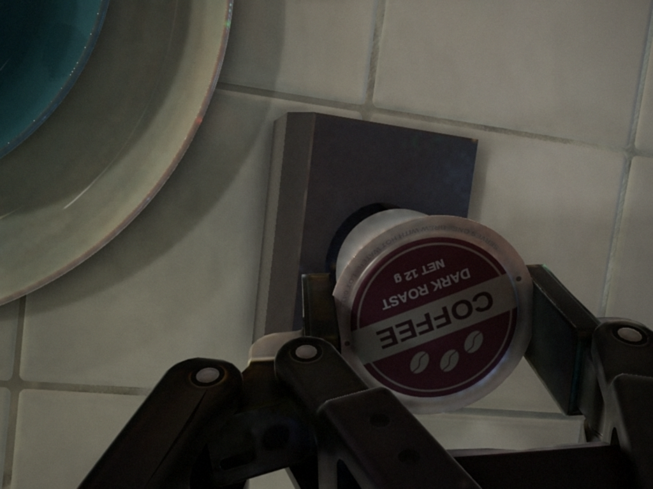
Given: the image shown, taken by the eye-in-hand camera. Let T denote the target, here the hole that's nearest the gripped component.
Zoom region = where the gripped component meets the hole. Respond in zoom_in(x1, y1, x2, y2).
zoom_in(250, 119, 620, 489)
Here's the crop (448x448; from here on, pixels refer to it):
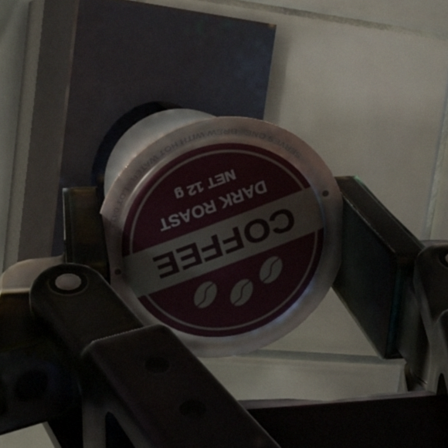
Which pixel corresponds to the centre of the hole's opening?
(153, 176)
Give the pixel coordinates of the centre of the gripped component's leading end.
(176, 179)
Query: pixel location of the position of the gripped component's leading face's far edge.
(240, 206)
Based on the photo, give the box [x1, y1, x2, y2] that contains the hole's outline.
[90, 101, 210, 249]
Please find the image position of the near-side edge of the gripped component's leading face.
(110, 151)
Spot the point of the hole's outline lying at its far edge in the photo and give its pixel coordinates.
(206, 192)
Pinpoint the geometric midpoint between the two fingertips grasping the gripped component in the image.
(204, 219)
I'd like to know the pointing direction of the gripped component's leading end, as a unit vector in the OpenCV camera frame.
[-0.10, -0.24, 0.97]
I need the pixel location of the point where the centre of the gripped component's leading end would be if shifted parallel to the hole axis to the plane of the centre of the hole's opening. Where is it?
(154, 172)
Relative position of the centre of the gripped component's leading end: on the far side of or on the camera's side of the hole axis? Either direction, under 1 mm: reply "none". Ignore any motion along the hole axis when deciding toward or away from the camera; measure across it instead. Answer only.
none
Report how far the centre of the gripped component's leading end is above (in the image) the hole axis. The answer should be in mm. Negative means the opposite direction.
0.9
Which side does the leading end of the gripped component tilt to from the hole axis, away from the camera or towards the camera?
Away
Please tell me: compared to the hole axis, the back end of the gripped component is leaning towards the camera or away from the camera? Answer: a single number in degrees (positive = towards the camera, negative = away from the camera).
25
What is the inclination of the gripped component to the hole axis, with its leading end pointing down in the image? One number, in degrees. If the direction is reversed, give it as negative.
-12
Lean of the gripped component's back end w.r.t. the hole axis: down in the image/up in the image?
Down
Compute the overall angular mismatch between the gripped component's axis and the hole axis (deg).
28°
